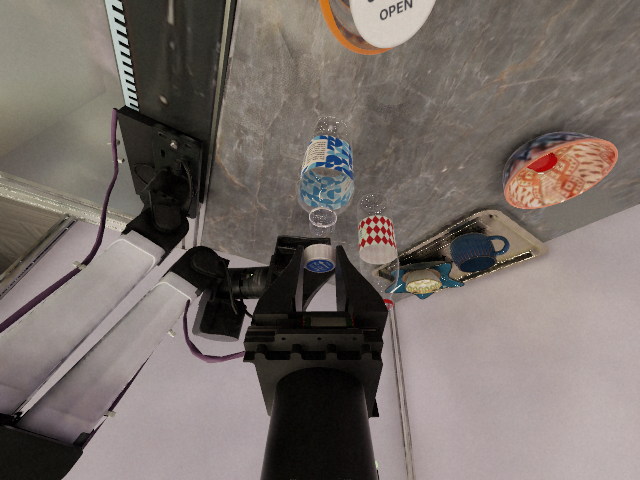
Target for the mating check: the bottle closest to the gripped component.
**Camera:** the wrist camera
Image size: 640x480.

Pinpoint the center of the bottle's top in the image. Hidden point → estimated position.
(321, 229)

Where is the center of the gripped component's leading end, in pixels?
(319, 252)

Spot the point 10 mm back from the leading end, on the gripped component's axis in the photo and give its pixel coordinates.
(319, 261)

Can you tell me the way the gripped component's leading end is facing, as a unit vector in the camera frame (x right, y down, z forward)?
[0.00, -0.83, 0.55]

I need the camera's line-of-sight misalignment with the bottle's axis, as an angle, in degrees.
51°

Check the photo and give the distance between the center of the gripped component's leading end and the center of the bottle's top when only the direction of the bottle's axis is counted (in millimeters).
28 mm

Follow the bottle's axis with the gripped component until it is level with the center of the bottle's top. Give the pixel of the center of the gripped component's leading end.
(321, 229)

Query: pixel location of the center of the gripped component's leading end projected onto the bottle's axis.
(319, 252)

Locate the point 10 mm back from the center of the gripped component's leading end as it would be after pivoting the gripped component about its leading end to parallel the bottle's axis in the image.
(319, 261)

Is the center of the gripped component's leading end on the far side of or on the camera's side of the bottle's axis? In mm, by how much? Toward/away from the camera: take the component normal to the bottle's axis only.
0 mm

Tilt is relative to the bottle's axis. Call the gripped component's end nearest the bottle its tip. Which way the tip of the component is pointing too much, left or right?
It points too much to the left.

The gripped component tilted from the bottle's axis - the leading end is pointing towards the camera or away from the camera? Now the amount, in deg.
Towards, 3°
